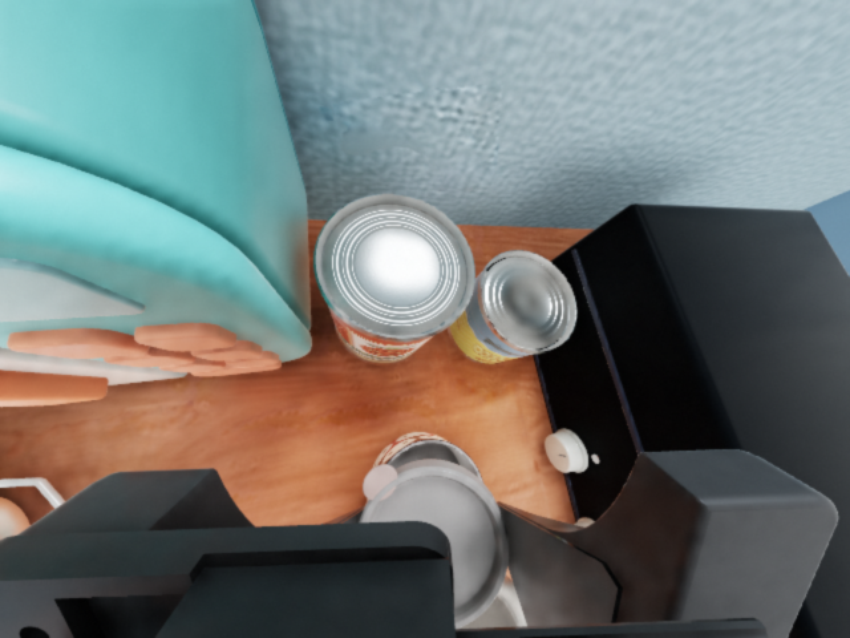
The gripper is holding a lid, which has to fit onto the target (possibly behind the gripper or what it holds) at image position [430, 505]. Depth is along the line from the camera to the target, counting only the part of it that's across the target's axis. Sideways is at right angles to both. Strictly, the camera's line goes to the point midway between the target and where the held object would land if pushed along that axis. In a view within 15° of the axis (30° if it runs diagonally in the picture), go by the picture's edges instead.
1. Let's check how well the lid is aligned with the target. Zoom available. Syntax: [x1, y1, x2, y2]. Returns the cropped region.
[340, 328, 650, 638]
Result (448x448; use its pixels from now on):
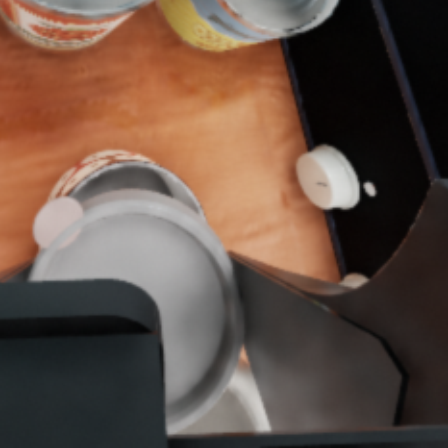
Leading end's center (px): (132, 296)
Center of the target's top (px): (131, 256)
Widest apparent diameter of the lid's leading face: 223 px
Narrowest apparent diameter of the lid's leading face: 207 px
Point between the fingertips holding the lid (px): (128, 266)
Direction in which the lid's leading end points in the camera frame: [0.01, 0.09, 1.00]
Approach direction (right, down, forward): [-0.23, 0.28, 0.93]
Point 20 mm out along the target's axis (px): (147, 282)
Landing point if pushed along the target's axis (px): (124, 280)

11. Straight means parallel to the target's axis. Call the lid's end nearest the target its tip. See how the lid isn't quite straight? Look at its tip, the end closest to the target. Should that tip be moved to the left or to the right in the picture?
Left

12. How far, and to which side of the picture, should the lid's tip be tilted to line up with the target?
17.8° to the left

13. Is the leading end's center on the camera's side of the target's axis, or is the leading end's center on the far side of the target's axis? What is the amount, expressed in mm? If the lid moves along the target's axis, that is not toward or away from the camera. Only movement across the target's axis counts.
Far side, 4.6 mm

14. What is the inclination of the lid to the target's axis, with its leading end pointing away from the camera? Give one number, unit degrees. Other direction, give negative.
-2.0

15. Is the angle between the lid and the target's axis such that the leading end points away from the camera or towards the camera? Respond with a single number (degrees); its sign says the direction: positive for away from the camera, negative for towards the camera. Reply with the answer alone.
-2.0
